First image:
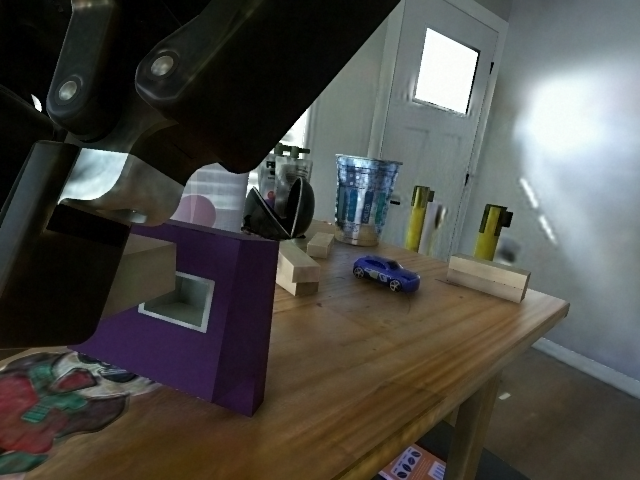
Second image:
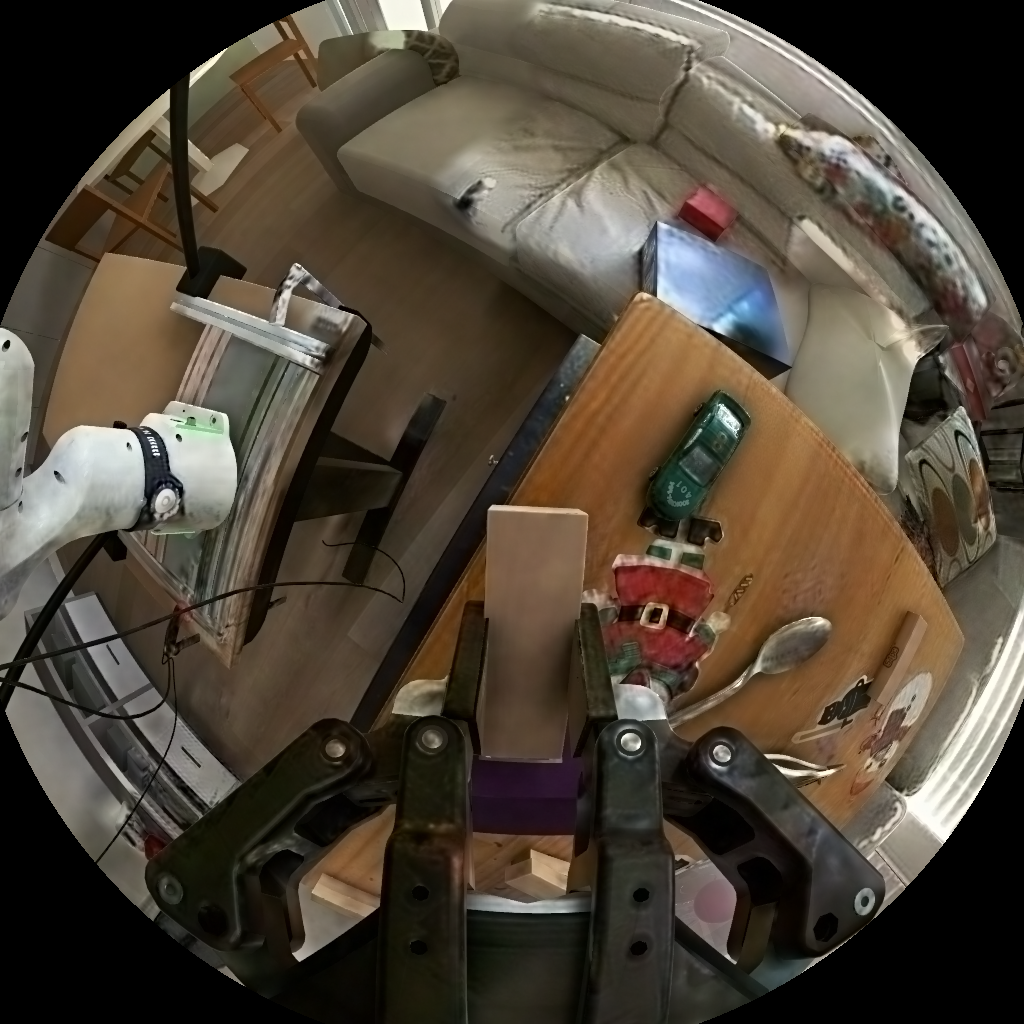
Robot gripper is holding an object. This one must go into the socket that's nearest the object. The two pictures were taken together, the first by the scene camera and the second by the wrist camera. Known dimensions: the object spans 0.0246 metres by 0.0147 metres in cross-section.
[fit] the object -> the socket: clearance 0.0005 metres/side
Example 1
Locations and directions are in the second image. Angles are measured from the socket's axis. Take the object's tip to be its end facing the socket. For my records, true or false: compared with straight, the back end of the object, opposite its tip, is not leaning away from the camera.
False

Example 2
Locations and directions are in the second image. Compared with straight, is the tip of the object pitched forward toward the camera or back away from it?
The tip is pitched forward toward the camera.

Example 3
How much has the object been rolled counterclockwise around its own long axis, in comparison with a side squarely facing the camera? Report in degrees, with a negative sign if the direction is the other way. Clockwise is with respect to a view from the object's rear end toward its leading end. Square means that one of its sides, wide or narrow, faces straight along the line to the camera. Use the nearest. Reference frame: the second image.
+3

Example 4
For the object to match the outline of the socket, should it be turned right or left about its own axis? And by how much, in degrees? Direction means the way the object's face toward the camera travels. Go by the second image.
1° left

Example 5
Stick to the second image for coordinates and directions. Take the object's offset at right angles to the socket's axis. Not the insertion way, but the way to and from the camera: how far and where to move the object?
14.6 mm farther from the camera

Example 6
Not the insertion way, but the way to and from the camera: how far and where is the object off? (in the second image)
14.6 mm too close to the camera
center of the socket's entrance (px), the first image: [175, 297]
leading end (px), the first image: [144, 259]
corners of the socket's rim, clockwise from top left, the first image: [150, 268], [208, 283], [200, 327], [143, 309]
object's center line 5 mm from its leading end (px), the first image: [130, 262]
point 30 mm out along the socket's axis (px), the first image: [100, 311]
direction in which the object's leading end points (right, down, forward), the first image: [0.33, -0.16, 0.93]
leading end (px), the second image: [521, 743]
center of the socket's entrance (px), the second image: [521, 743]
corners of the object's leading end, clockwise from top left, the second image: [484, 728], [557, 730], [561, 759], [480, 756]
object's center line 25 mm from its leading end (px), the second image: [526, 680]
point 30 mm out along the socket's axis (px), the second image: [525, 688]
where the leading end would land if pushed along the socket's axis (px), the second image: [518, 773]
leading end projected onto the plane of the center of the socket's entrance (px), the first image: [183, 257]

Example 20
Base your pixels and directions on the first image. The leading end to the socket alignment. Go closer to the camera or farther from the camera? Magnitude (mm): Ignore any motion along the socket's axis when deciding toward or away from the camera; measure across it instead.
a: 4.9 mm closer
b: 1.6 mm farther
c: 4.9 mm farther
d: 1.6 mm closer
c

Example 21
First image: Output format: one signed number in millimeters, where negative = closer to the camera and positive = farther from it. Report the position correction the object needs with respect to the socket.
4.9
